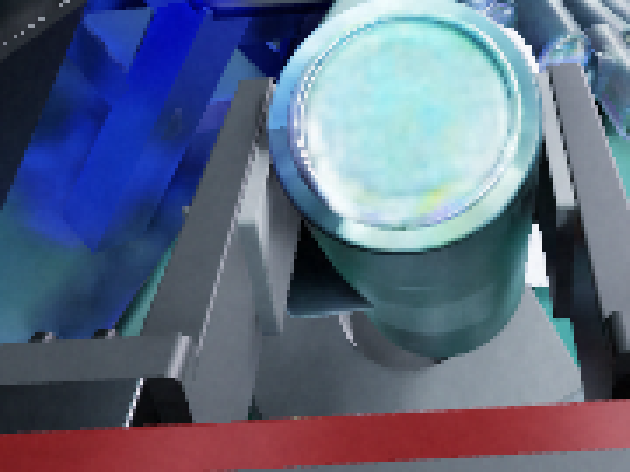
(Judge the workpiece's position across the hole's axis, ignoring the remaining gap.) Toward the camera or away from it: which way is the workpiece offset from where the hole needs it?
Toward
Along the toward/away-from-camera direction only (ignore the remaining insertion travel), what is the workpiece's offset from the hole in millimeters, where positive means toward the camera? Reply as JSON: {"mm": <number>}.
{"mm": 10.1}
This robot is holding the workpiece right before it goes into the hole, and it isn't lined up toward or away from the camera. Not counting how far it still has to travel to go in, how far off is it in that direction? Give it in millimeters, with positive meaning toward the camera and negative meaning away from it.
+10.1 mm
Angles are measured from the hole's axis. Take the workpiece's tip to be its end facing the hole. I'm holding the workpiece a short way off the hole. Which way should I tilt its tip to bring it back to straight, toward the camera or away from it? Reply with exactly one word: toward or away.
toward
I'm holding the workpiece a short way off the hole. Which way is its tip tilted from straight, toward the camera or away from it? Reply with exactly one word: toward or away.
away
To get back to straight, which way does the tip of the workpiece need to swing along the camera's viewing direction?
Toward the camera
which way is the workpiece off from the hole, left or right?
right
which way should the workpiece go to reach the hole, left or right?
left
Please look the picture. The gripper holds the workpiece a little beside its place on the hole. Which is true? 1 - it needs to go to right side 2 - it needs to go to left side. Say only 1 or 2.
2
